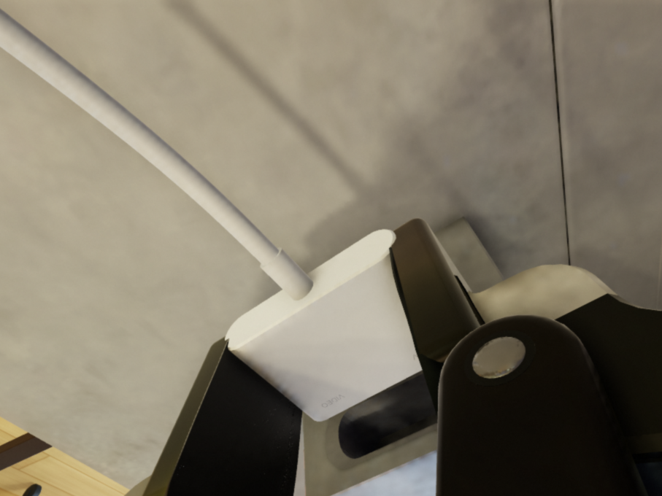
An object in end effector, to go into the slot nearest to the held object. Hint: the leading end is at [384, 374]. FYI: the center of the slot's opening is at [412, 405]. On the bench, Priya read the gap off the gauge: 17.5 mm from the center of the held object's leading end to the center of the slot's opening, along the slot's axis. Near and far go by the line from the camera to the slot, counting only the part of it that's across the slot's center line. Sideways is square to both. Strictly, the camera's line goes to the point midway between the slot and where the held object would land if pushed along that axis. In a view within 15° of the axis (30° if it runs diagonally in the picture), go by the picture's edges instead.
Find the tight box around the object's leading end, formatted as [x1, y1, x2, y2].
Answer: [311, 323, 465, 422]

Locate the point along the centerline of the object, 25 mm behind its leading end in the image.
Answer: [310, 301]

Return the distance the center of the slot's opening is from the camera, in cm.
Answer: 10.6 cm

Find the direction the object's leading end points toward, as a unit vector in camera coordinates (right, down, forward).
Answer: [0.56, 0.63, 0.53]

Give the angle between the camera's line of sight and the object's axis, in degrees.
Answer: 46.3

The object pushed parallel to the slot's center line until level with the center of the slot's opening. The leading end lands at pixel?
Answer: [421, 411]

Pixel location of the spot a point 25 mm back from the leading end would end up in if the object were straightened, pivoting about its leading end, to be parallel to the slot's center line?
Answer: [315, 303]

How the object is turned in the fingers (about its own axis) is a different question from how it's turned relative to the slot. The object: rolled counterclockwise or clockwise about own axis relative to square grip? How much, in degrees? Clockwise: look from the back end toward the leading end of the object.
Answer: 1.2 degrees clockwise

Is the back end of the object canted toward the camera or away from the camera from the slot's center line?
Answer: Away

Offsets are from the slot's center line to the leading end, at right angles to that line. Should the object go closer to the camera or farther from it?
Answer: Farther

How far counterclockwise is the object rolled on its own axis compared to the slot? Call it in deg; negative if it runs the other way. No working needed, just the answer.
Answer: -0.3

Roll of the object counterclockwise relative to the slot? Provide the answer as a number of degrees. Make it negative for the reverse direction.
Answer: -0.3
